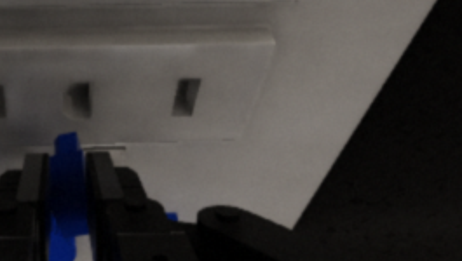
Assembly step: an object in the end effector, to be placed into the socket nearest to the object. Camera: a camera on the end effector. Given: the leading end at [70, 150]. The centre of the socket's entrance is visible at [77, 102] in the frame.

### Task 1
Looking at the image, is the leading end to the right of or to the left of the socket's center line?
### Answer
Left
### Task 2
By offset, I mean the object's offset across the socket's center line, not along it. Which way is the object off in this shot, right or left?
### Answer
It's off to the left.
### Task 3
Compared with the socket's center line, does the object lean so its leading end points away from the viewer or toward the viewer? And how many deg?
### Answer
5° away
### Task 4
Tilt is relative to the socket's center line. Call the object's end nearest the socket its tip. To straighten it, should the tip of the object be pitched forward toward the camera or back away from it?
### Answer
The tip should be pitched forward toward the camera.
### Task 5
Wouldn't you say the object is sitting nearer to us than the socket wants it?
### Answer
No
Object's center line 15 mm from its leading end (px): [72, 185]
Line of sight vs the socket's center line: 48°
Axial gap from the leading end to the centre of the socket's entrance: 14.9 mm
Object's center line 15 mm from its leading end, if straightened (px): [72, 188]
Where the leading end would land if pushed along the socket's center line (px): [68, 116]
